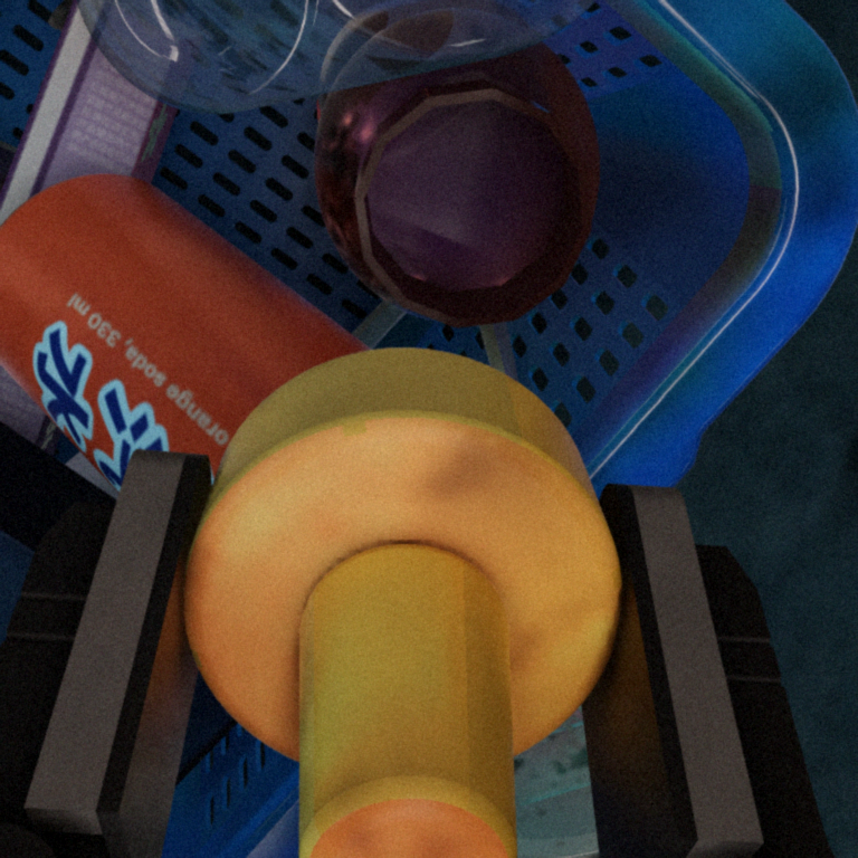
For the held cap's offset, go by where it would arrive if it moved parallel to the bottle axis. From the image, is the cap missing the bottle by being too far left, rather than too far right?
Yes
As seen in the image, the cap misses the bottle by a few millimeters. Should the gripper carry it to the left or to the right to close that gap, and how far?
To the right, 15.4 mm
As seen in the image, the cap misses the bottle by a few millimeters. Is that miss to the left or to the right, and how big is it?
To the left, 15.4 mm
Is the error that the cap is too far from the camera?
Yes
